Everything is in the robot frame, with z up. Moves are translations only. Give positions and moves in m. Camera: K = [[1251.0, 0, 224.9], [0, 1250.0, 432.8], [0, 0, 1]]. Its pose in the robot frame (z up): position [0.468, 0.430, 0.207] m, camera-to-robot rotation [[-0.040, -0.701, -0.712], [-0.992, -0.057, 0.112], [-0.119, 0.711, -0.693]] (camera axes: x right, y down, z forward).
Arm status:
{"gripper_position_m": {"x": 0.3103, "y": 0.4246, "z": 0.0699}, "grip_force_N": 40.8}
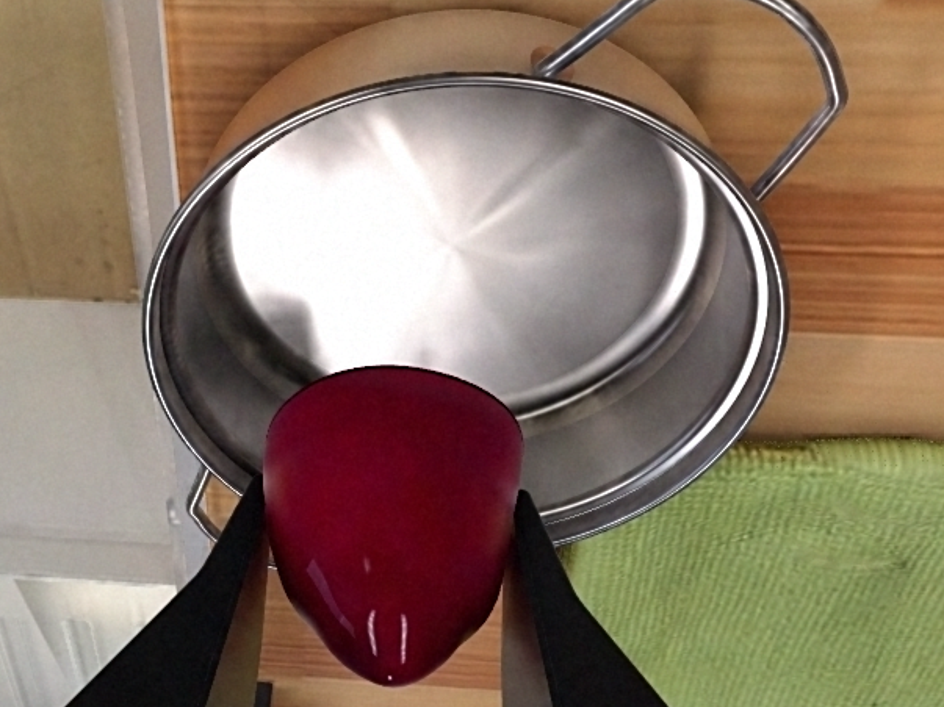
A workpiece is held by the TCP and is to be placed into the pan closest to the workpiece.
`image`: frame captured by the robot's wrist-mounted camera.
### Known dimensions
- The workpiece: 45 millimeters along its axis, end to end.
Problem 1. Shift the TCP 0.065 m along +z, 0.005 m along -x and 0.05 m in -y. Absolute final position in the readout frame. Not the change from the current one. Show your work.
Now at {"x": 0.3103, "y": 0.4246, "z": 0.0699}
Move by {"x": -0.0050, "y": -0.0500, "z": 0.0650}
x: 0.3103 - 0.0050 = 0.3053
y: 0.4246 - 0.0500 = 0.3746
z: 0.0699 + 0.0650 = 0.1349
Final answer: {"x": 0.3053, "y": 0.3746, "z": 0.1349}
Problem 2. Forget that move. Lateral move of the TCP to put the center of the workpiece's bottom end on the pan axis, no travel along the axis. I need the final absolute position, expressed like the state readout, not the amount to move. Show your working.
Now at {"x": 0.3103, "y": 0.4246, "z": 0.0699}
Move by {"x": 0.0185, "y": -0.0078, "z": 0.0000}
x: 0.3103 + 0.0185 = 0.3288
y: 0.4246 - 0.0078 = 0.4168
z: 0.0699 + 0.0000 = 0.0699
Final answer: {"x": 0.3288, "y": 0.4168, "z": 0.0699}
